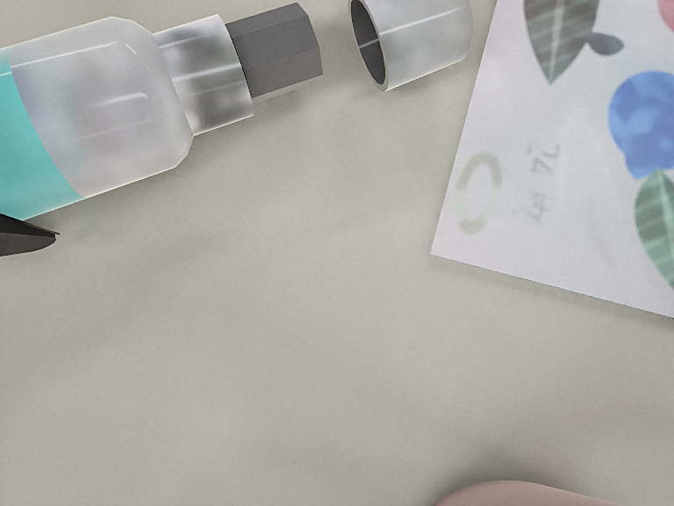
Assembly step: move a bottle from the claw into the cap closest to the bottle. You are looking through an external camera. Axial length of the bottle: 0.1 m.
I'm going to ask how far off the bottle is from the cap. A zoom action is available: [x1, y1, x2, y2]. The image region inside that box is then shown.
[80, 0, 490, 410]
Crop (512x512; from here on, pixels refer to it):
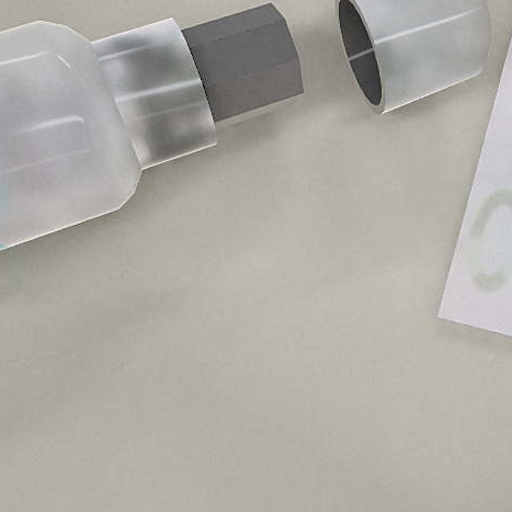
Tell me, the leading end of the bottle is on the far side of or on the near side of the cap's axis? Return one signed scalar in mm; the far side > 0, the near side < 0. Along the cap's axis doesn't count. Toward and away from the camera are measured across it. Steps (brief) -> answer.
Leading end at (284, 54), cap at (359, 53)
Gap along the axis ≈ 13.1 mm
Pushed straight in, it lands at (342, 31)
Its miss has a component of 9.1 px to the far side
Scale that way ≈ 1.21 px/mm
Offset = 9.1 / 1.21 = 7.5 mm
Answer: 7.5
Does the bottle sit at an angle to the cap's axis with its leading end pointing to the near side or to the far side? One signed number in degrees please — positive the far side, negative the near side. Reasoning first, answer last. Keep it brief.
If it were straight, the bottle would be seen about 81° from end-on
It's seen about 76° from end-on
Its tail end leans 81 - 76 = 5° to the near side, so its leading end points to the far side
Answer: 5
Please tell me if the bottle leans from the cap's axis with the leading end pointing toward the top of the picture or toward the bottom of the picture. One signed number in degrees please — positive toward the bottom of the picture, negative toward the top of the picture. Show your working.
Leading end at (284, 54)
50 mm back along its center line: (45, 131)
If it were straight, that would be at (56, 144)
The difference has a component of 16.1 px toward the top of the picture
At about 5.48 px/mm, that's 16.1 / 5.48 = 2.9 mm
Its tail end leans asin(2.9 / 50) = 3° that way, so its leading end points toward the bottom of the picture
Answer: 3
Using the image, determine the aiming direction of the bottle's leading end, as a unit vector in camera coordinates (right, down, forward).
[0.91, -0.37, 0.17]
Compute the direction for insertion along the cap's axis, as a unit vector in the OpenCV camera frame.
[0.92, -0.39, 0.06]
